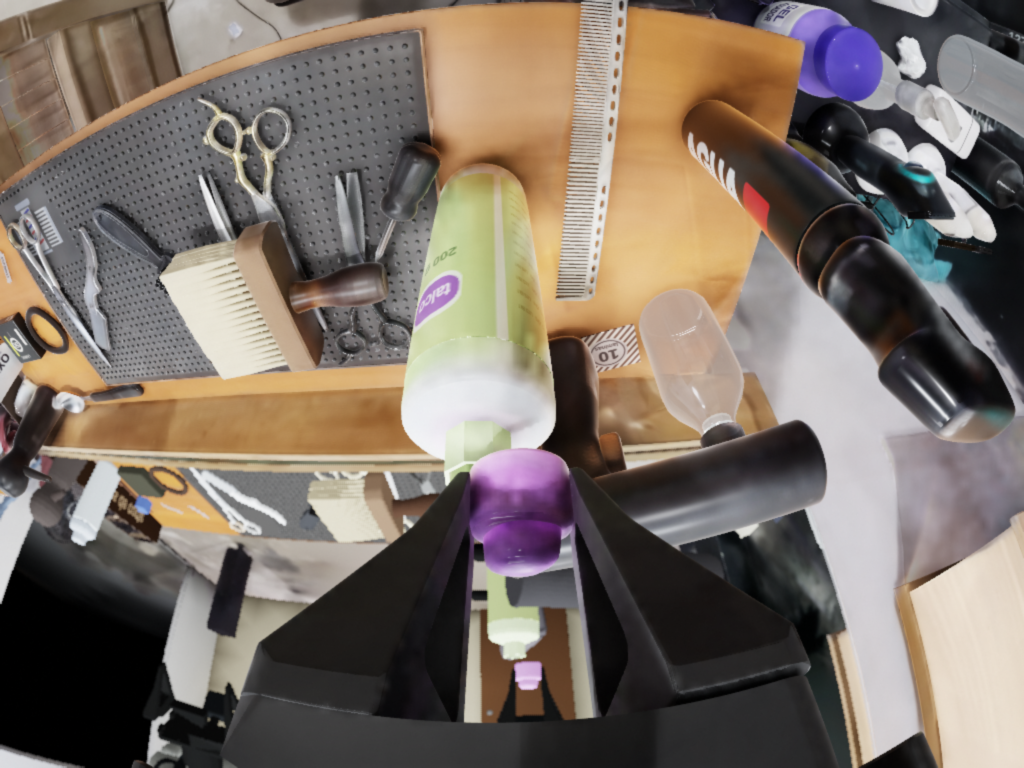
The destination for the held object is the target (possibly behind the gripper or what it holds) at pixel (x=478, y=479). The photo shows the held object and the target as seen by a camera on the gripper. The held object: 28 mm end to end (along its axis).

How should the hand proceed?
Shift the held object 12 mm to the left and 15 mm away from the viewer. Then guide it straight on.
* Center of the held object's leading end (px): (519, 472)
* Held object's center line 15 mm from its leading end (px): (521, 522)
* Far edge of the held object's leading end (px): (517, 494)
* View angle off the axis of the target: 61°
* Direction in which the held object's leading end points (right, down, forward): [-0.04, -0.76, 0.65]
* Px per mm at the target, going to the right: 3.2
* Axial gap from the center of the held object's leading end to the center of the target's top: 6 mm
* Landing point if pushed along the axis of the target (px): (517, 453)
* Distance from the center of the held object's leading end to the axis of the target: 19 mm
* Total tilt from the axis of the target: 1°
